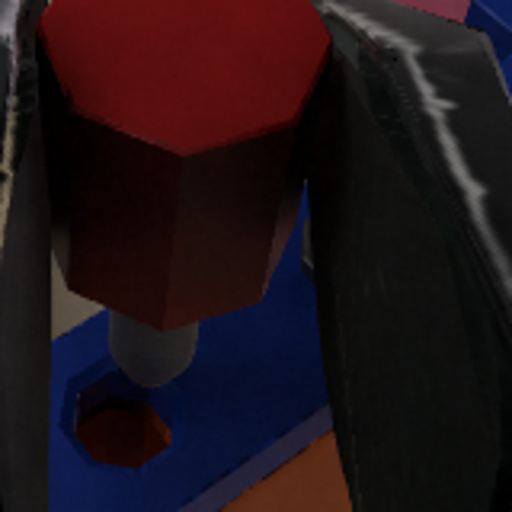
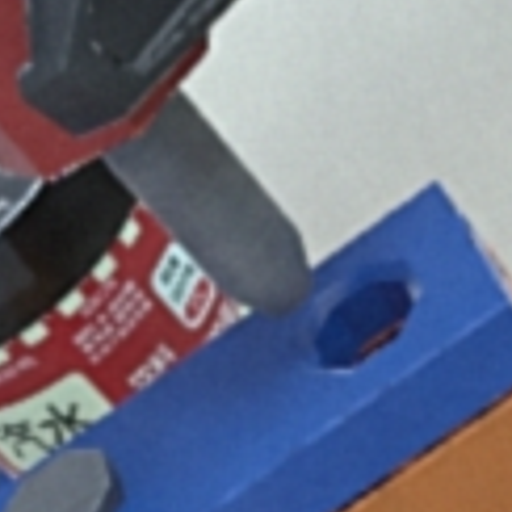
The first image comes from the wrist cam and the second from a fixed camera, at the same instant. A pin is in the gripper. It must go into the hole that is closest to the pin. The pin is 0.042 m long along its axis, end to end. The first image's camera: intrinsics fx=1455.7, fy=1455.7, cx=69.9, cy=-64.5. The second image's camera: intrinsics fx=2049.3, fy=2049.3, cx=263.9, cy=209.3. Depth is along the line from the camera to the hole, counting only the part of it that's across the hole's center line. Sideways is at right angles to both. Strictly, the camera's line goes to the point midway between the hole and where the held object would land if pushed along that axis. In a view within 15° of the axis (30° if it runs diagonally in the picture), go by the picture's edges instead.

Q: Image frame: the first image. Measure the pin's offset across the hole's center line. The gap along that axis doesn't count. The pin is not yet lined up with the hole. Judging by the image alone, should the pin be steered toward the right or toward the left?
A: Toward the left
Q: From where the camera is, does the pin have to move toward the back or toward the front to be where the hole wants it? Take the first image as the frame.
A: front
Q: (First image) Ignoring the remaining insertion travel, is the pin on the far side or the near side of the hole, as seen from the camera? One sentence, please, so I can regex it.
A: It is on the far side.
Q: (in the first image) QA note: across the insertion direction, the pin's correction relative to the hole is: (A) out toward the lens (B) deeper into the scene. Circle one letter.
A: A
